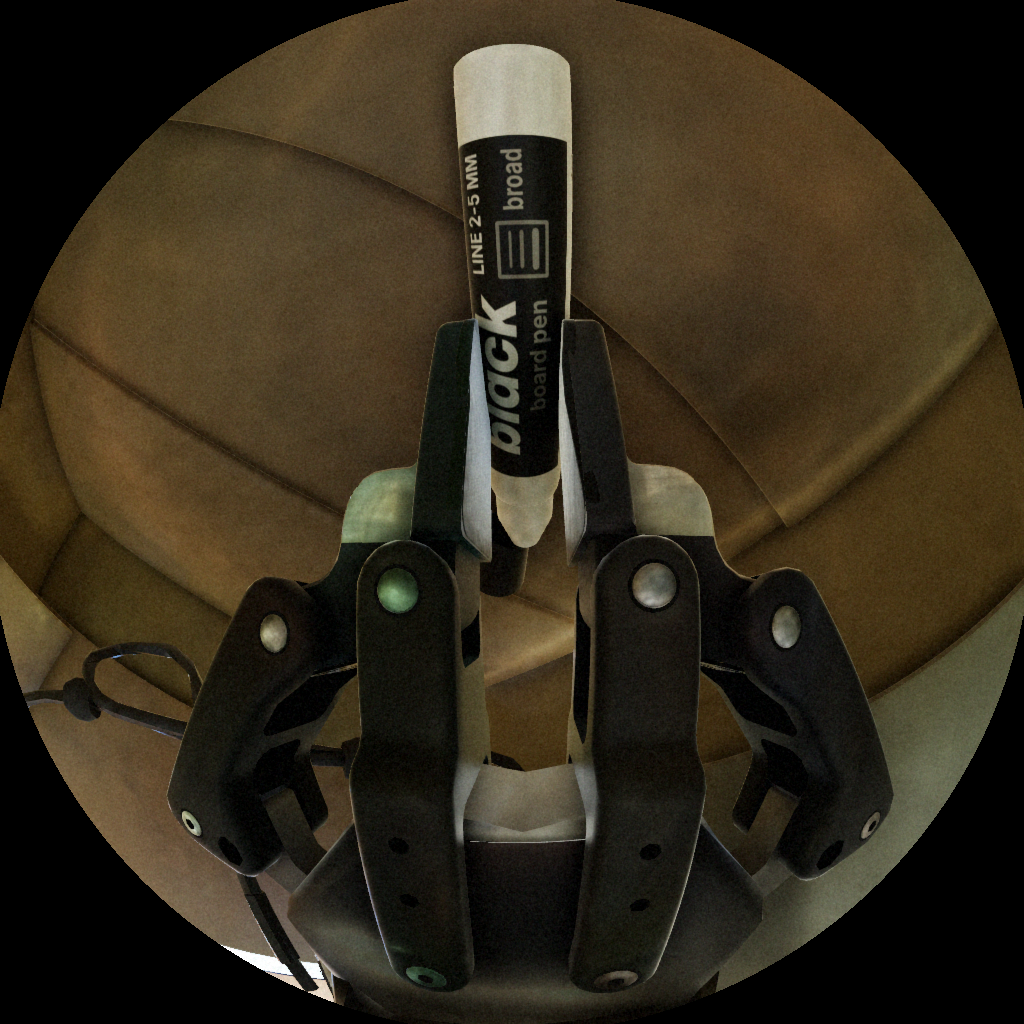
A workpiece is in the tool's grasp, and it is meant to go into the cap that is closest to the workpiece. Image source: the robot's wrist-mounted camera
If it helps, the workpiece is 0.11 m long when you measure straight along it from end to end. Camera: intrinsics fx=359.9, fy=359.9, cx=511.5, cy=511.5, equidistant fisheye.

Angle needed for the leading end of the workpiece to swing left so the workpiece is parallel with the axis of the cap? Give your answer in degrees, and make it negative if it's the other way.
10
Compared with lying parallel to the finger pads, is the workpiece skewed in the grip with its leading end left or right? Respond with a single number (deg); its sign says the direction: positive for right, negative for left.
-1
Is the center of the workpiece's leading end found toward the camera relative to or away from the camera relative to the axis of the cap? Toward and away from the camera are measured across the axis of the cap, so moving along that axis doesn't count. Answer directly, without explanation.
Toward
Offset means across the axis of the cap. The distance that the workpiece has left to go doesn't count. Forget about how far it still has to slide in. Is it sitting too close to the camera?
Yes
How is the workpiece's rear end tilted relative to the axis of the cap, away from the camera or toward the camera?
Toward
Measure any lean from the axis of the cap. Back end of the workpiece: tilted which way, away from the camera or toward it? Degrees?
Toward the camera, 3°
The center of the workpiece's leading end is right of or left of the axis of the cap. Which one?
Right
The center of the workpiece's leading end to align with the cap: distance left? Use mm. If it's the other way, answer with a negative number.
6.0
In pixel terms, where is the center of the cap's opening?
(505, 528)
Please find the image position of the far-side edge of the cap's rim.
(509, 512)
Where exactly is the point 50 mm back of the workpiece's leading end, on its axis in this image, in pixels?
(522, 365)
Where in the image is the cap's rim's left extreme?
(481, 523)
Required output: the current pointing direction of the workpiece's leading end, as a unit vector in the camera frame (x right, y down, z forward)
[0.03, 0.71, 0.70]
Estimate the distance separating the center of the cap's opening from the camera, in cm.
10.9 cm
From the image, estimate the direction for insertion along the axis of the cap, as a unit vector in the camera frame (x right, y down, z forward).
[-0.14, 0.72, 0.68]
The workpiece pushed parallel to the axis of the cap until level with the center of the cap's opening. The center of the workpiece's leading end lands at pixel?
(522, 546)
